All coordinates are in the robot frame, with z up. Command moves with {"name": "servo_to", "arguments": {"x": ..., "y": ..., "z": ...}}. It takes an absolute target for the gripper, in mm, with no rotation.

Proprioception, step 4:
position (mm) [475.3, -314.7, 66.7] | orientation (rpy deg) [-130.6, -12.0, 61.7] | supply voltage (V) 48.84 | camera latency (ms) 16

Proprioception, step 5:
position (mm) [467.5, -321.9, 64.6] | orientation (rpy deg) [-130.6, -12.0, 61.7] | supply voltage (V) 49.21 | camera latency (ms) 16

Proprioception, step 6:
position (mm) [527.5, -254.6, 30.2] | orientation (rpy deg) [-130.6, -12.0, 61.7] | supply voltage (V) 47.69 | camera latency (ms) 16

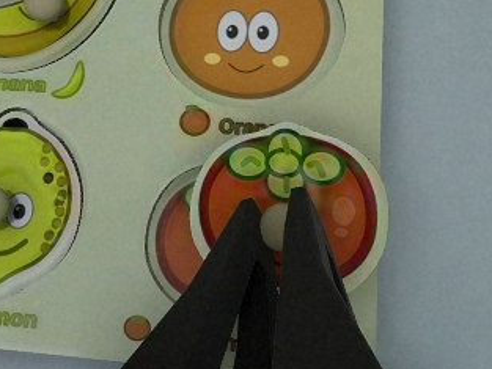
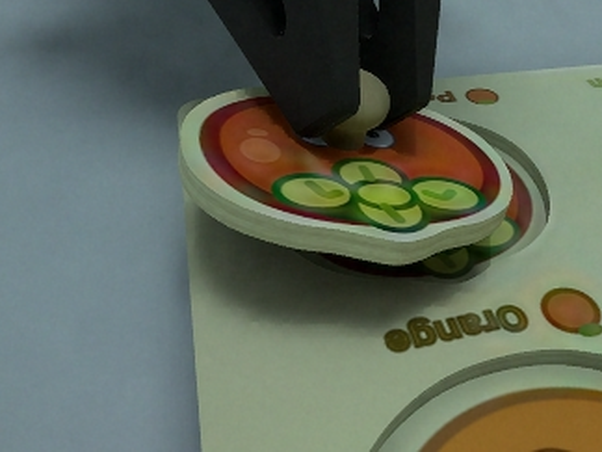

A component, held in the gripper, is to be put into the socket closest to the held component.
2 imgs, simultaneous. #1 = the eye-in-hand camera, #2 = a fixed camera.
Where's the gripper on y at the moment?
-254.6
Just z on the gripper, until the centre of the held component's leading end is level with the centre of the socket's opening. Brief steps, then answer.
Now at [527.5, -254.6, 30.2]
Move by [0.0, 0.0, -13.9]
x: 527.5 + 0.0 = 527.5
y: -254.6 + 0.0 = -254.6
z: 30.2 - 13.9 = 16.3
Answer: {"name": "servo_to", "arguments": {"x": 527.5, "y": -254.6, "z": 16.3}}
